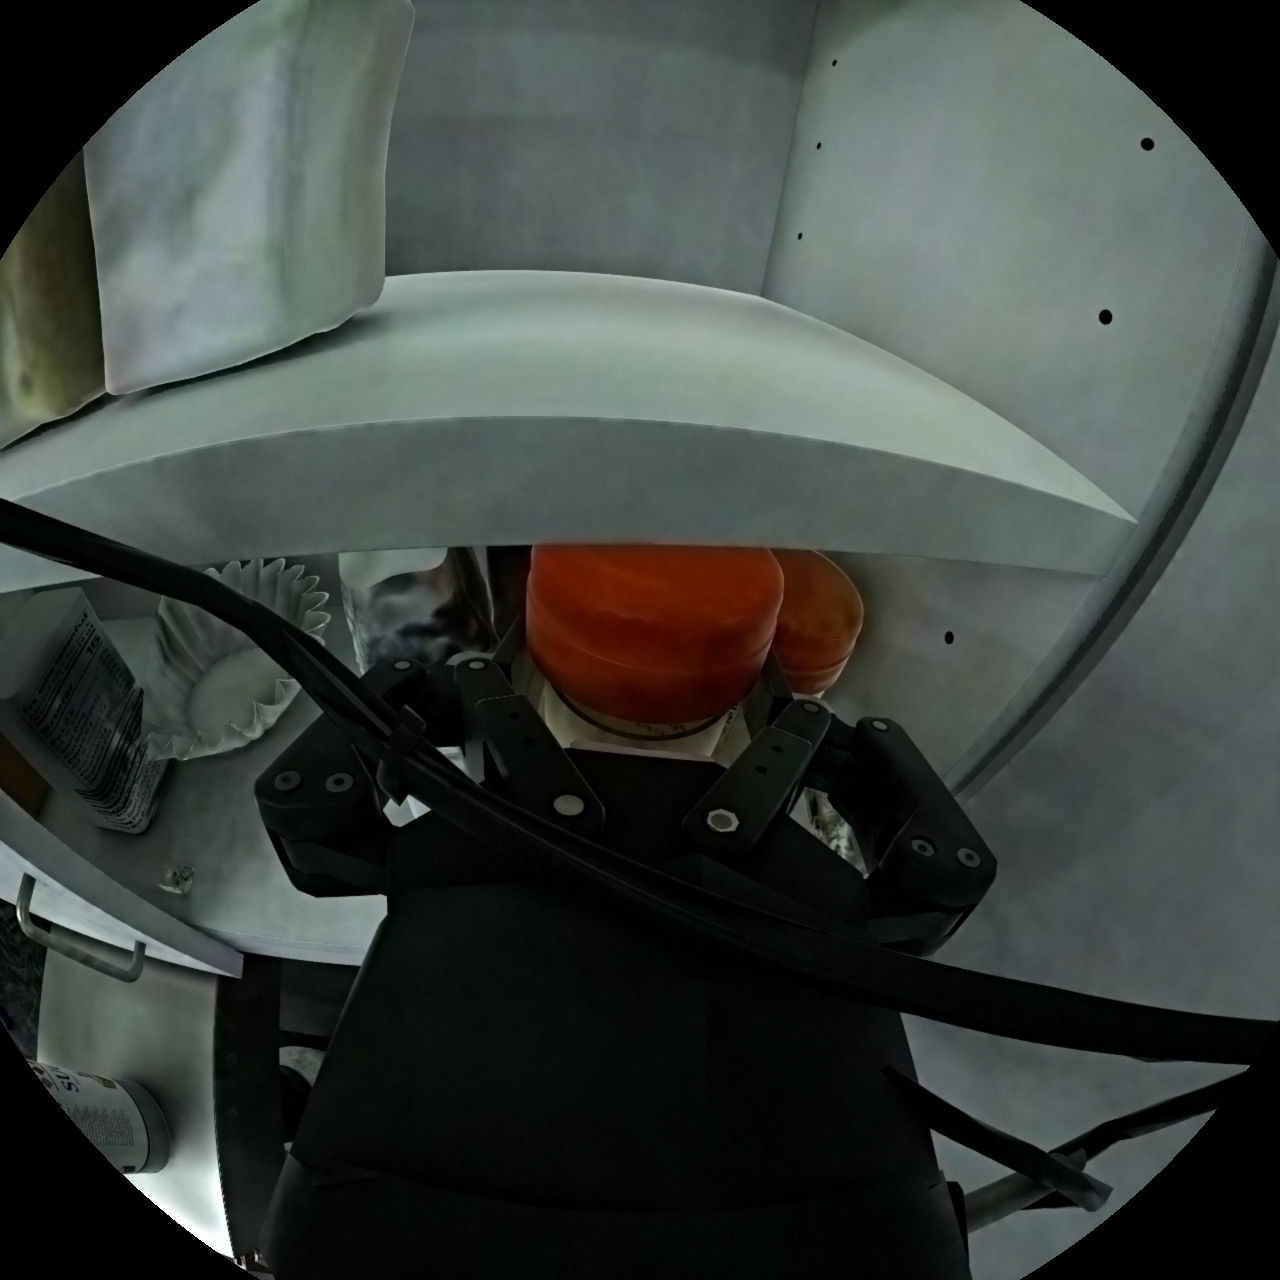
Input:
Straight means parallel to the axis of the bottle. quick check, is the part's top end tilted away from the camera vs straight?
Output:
yes

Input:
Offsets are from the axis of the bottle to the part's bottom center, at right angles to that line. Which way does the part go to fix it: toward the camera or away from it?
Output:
Away from the camera, 6.8 mm.

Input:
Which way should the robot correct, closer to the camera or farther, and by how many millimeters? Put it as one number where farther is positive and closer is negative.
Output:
+6.8 mm

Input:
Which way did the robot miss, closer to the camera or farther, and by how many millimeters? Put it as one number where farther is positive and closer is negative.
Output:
-6.8 mm
